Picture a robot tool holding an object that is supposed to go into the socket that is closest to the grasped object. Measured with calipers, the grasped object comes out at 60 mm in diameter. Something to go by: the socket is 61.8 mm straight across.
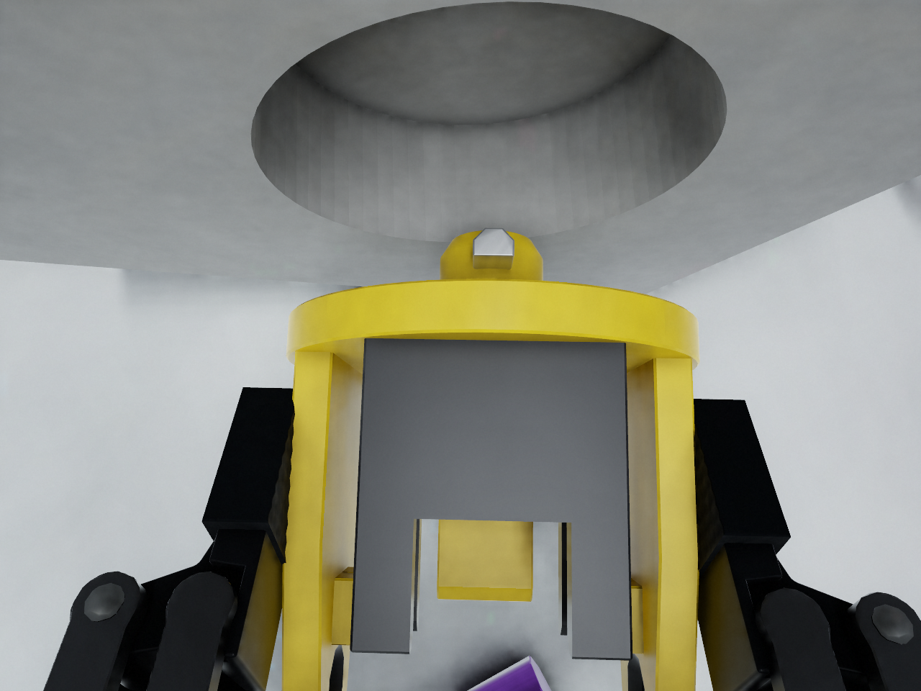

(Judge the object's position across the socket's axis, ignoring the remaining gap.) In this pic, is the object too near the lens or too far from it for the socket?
Too far
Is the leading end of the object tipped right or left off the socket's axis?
Right
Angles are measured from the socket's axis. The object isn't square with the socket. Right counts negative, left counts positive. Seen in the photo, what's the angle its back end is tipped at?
4°
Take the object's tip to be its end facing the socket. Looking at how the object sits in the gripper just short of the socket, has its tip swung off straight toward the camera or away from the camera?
Its tip has swung 2° toward the camera.
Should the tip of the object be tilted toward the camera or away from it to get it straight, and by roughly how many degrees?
Away from the camera, 2°
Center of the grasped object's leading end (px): x=491, y=242
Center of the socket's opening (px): x=486, y=162
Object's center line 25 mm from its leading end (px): x=489, y=402
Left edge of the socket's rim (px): x=266, y=176
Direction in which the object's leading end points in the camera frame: [0.02, -0.99, 0.17]
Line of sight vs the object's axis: 71 degrees
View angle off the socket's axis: 63 degrees
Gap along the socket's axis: 6 mm
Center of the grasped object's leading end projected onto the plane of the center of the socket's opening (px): x=489, y=204
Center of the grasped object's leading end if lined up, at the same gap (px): x=488, y=206
